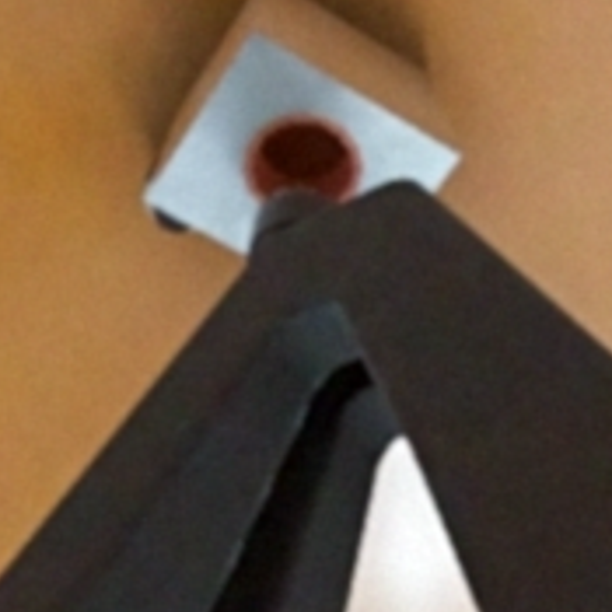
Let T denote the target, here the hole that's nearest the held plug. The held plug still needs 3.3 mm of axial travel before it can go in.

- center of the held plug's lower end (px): (300, 223)
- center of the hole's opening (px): (302, 169)
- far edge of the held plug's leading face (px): (299, 262)
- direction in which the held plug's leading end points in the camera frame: [0.00, -0.51, 0.86]
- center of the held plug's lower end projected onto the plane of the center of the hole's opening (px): (300, 206)
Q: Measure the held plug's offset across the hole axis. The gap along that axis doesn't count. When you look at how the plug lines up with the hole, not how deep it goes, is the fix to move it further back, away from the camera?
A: No
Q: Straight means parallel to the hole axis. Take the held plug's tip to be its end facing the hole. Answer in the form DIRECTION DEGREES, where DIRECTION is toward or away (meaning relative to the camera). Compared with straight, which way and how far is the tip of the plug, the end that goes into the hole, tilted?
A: toward 8
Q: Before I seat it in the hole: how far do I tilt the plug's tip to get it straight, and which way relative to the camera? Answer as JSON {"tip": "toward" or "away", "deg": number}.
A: {"tip": "away", "deg": 8}
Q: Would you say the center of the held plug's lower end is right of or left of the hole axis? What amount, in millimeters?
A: 0 mm
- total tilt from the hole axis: 8 deg
